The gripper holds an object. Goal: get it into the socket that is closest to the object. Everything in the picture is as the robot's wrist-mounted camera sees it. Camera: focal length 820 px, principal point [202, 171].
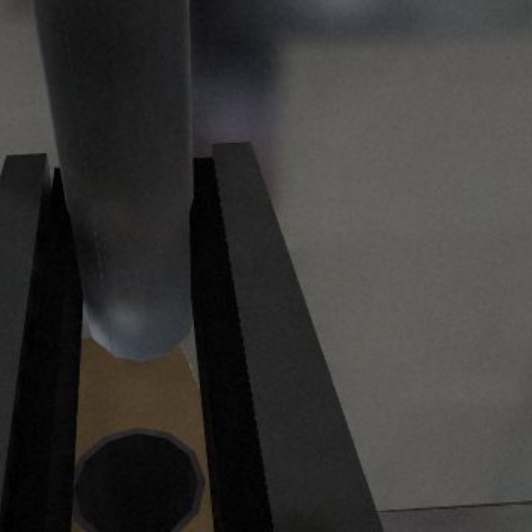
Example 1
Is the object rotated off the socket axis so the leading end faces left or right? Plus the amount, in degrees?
right, 1°
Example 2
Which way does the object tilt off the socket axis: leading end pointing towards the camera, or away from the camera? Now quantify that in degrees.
away, 8°
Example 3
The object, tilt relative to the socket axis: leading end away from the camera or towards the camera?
away
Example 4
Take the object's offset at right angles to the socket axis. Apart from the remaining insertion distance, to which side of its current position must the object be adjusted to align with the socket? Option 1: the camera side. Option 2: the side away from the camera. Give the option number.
2
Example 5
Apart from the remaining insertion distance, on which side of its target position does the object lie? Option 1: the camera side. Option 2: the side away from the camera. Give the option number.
1
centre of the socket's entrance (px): [136, 484]
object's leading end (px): [141, 320]
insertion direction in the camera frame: [0.01, 0.82, 0.57]
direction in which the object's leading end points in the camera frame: [0.01, 0.73, 0.68]
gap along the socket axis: 3.22 cm
